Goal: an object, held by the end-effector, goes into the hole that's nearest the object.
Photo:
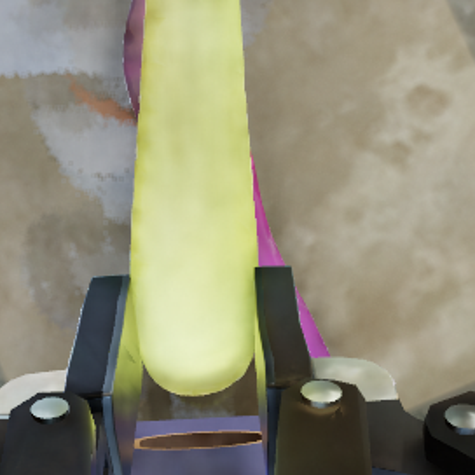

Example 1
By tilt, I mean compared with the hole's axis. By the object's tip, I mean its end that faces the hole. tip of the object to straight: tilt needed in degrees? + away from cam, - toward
-8°

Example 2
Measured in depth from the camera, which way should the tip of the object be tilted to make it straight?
Toward the camera

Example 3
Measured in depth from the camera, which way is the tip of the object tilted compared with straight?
Away from the camera
